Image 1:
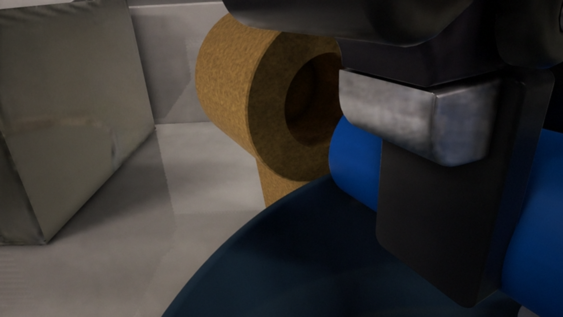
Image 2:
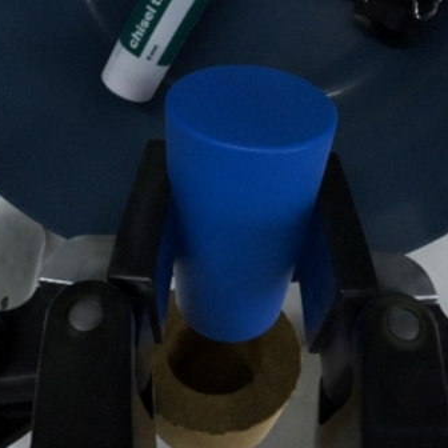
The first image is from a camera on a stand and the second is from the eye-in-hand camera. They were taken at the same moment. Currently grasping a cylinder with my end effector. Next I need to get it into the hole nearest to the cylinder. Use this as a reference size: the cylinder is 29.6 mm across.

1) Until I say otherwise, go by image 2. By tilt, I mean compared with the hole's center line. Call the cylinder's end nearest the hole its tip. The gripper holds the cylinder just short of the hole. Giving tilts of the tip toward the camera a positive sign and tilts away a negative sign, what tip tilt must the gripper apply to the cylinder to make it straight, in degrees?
+2°
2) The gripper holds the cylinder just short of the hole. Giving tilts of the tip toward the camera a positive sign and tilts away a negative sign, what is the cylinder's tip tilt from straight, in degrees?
-2°
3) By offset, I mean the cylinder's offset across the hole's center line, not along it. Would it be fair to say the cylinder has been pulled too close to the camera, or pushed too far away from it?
pushed
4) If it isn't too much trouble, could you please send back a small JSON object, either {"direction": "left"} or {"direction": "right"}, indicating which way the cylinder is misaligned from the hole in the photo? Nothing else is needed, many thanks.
{"direction": "right"}
